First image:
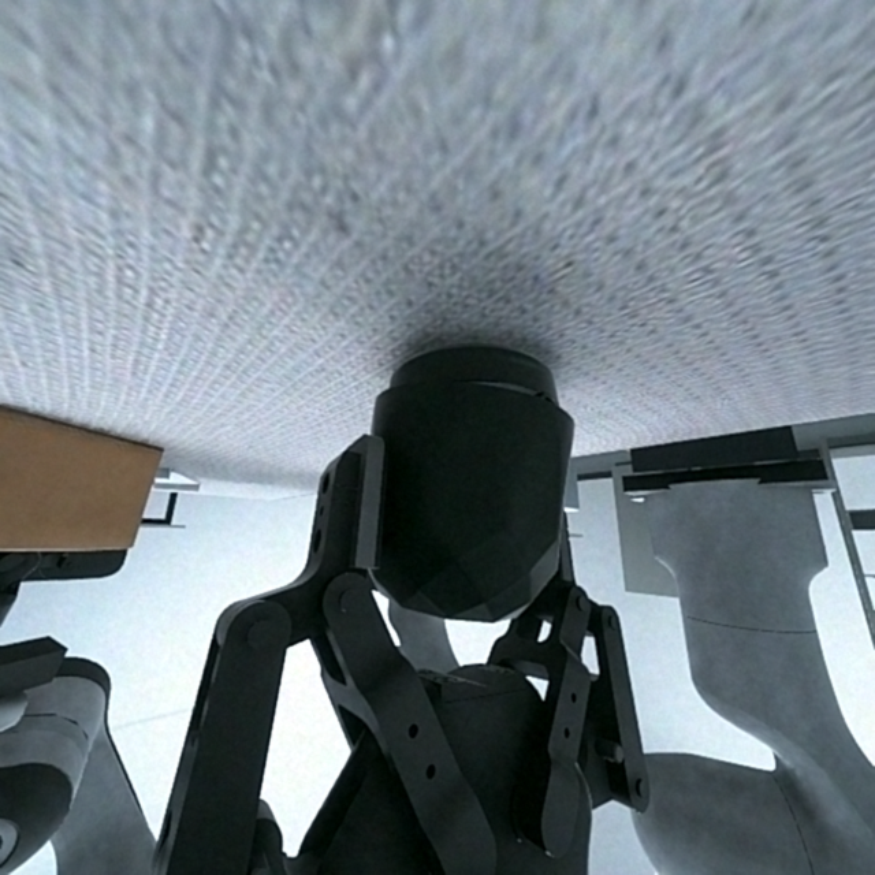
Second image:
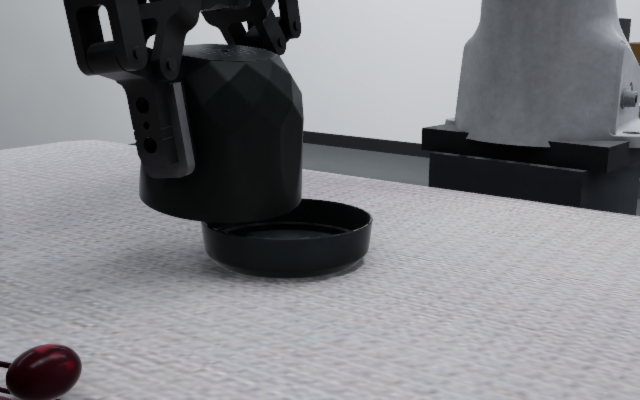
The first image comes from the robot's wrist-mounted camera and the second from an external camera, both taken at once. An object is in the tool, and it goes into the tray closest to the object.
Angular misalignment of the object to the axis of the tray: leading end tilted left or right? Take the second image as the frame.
Left
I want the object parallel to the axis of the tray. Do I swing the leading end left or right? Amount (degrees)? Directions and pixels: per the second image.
3° right
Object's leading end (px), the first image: [471, 420]
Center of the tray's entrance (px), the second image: [286, 216]
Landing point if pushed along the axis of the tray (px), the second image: [221, 219]
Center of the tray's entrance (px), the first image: [470, 416]
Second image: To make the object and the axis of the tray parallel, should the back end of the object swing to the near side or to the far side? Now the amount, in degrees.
7° to the far side
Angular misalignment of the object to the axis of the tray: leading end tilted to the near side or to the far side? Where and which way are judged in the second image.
Far side
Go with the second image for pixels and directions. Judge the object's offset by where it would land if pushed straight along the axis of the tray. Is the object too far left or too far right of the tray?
left
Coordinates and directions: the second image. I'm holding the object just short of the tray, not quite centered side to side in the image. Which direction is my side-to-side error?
Leftward.
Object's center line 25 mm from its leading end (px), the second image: [222, 141]
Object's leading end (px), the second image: [221, 193]
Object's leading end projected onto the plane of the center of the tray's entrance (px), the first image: [471, 390]
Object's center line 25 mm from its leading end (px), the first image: [462, 484]
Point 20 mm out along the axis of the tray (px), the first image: [470, 457]
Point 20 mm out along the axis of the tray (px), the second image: [287, 175]
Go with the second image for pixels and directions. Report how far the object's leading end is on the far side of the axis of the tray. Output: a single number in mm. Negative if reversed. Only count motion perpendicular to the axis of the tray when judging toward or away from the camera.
-4.0
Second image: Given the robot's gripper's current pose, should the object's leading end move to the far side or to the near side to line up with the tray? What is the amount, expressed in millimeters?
4.0 mm to the far side
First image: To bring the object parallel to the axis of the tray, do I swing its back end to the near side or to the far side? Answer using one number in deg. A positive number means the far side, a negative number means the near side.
-2
